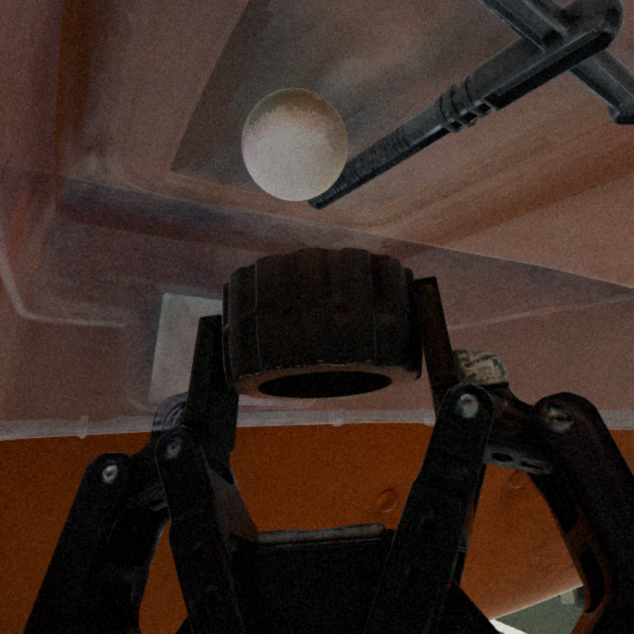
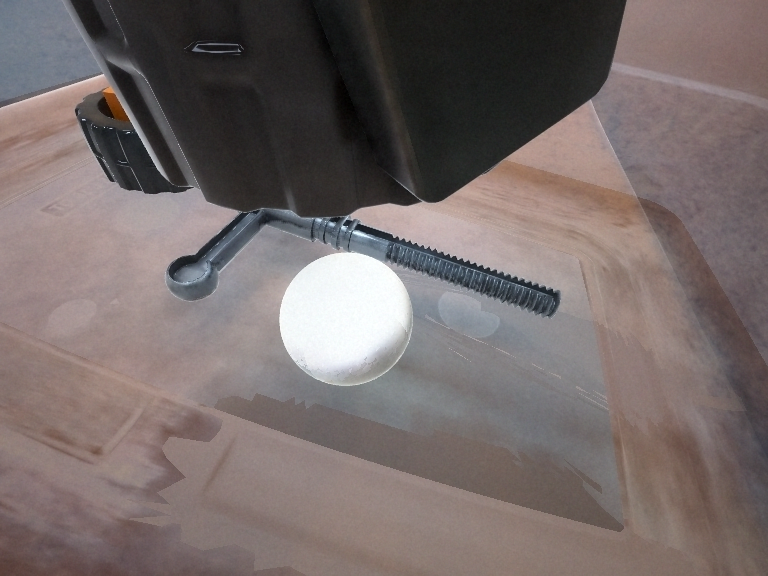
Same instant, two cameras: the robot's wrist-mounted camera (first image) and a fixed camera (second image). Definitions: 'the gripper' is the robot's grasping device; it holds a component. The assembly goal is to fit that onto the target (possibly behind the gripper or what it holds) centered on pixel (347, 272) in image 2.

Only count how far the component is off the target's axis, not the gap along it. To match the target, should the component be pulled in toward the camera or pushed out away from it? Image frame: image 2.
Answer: Pulled in
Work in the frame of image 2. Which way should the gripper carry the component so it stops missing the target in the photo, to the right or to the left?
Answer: It should carry it to the right.
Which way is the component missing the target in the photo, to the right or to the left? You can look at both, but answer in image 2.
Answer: It's missing it to the left.
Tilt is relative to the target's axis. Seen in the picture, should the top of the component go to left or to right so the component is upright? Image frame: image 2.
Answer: right
